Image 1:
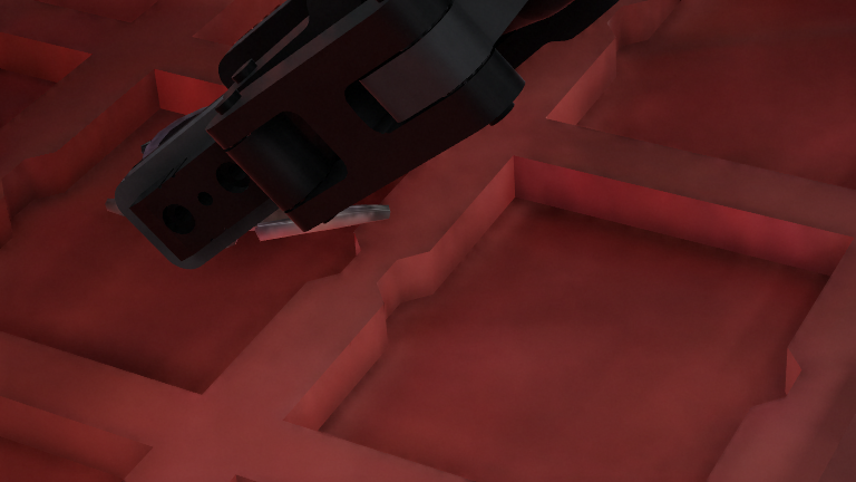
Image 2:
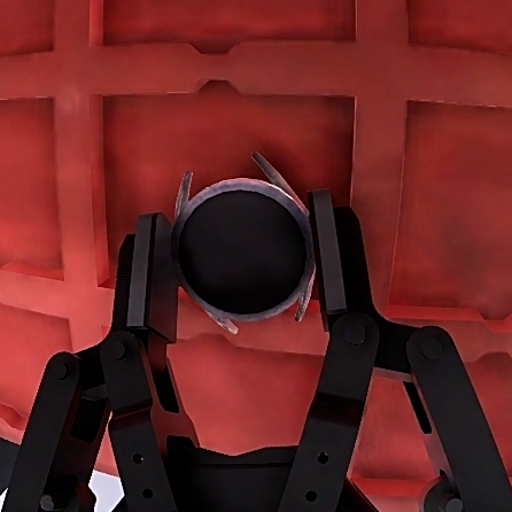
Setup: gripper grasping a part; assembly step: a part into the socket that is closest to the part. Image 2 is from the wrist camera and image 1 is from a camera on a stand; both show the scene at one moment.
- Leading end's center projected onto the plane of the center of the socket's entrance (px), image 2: (246, 244)
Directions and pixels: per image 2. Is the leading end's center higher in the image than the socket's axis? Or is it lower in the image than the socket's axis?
Lower
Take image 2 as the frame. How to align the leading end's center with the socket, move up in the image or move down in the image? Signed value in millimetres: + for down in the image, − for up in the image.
-13.7
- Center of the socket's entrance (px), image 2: (212, 202)
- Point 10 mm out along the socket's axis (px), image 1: (168, 172)
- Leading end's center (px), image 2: (245, 246)
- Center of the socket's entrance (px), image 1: (174, 213)
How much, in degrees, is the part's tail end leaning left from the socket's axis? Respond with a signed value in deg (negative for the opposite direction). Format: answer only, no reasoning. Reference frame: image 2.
-3.1
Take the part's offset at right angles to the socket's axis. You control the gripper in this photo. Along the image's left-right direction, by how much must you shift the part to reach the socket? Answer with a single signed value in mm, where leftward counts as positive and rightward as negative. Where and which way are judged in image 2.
+11.9 mm
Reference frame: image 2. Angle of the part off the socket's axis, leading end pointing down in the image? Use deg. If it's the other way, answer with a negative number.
3.4
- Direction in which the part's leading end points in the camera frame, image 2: [0.20, -0.14, 0.97]
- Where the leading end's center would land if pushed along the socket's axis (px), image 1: (263, 197)
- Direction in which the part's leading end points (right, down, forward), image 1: [0.09, 0.85, 0.52]
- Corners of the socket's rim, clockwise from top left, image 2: (88, 81), (358, 81), (339, 325), (97, 296)
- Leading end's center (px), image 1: (262, 189)
